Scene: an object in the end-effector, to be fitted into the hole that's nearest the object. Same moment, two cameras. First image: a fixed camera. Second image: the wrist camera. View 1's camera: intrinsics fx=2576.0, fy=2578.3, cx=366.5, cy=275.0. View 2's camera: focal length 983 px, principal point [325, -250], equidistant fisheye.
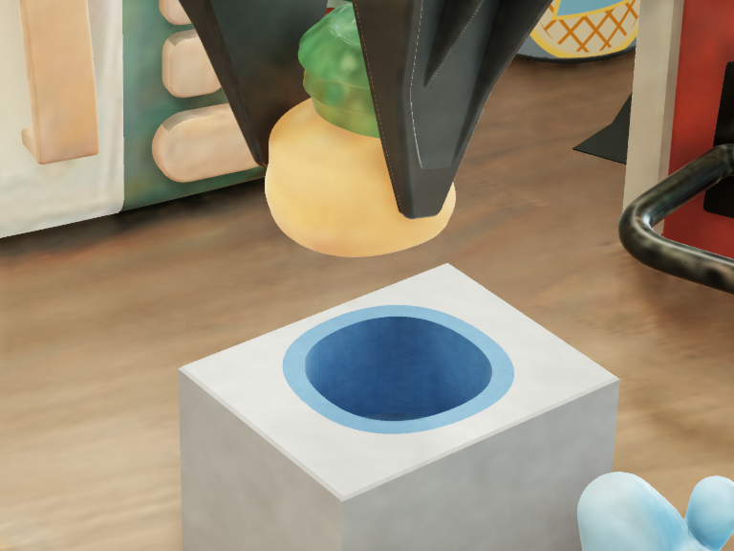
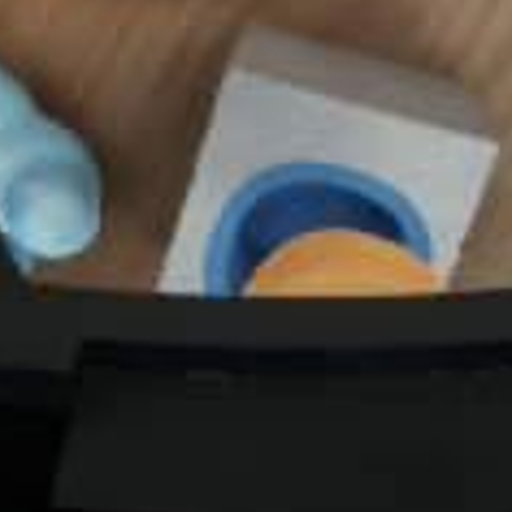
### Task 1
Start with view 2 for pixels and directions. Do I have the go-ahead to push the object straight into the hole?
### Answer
No. Move the object 5.5 mm left and 8.0 mm farther from the camera. Then slide it straight in.
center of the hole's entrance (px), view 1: [397, 367]
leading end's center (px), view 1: [358, 214]
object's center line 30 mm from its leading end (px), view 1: [364, 83]
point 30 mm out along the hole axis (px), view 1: [401, 247]
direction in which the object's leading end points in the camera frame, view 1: [-0.04, 0.86, 0.51]
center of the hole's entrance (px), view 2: [317, 266]
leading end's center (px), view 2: [344, 320]
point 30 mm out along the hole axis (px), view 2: [312, 331]
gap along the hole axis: 39.8 mm
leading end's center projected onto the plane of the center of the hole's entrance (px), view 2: [344, 234]
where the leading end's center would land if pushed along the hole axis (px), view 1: [354, 374]
